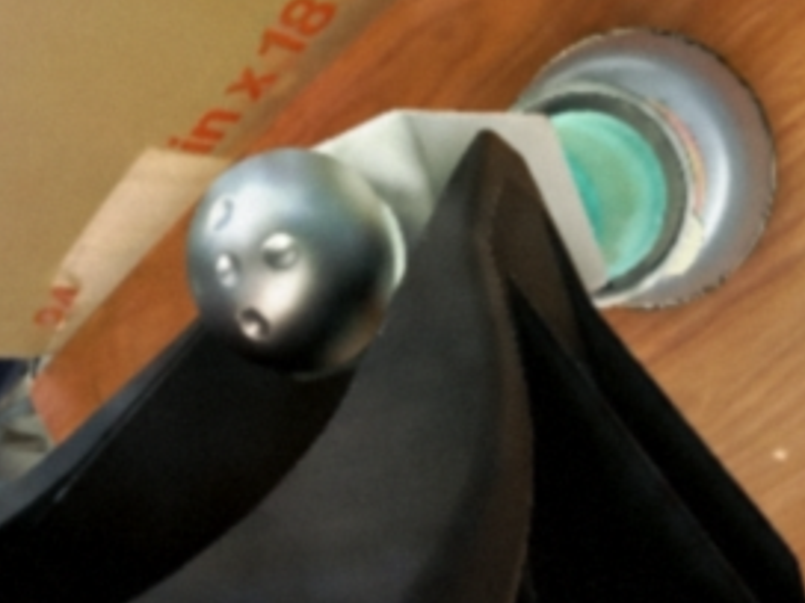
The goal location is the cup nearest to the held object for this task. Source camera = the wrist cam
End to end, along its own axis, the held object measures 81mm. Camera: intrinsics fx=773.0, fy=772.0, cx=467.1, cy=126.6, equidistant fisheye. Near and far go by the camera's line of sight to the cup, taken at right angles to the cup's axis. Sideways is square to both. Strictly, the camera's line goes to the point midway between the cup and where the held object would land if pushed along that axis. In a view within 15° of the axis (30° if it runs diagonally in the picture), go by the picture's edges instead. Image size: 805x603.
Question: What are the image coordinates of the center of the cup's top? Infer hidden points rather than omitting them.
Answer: (505, 225)
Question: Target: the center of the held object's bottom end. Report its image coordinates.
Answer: (500, 228)
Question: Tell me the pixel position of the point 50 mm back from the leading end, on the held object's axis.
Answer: (373, 248)
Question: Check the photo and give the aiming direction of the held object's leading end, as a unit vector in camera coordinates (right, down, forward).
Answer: [0.39, 0.06, 0.92]
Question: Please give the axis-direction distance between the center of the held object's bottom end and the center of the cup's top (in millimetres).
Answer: 3.0 mm
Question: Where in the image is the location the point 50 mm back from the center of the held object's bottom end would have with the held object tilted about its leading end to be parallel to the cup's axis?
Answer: (381, 269)
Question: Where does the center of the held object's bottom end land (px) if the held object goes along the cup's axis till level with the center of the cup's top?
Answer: (505, 226)
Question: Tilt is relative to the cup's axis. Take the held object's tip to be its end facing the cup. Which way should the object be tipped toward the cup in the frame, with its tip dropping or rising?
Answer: rising
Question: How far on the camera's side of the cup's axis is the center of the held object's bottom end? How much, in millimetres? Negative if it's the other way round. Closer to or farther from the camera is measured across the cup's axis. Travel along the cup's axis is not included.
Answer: -0.1
